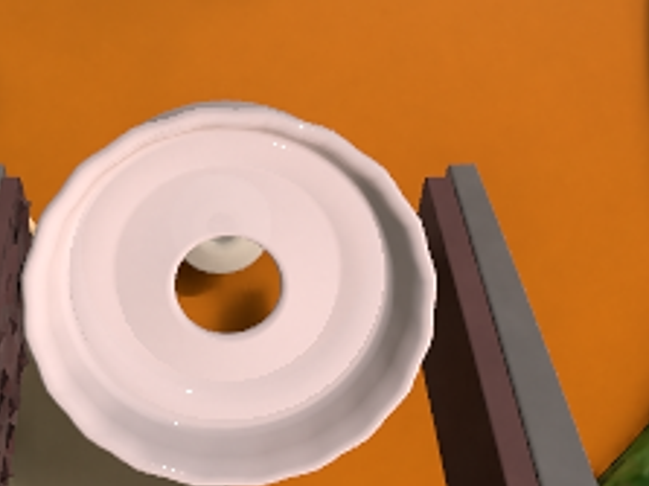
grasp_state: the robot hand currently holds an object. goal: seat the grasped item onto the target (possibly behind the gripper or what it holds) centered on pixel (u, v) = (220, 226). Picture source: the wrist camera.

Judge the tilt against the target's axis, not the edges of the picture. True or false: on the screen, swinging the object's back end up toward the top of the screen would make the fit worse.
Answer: False

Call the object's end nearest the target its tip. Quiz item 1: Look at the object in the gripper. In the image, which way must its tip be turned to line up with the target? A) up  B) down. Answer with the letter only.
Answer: B

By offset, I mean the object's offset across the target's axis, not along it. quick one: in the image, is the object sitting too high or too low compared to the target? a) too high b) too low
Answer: a

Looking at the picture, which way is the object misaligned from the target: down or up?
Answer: Up
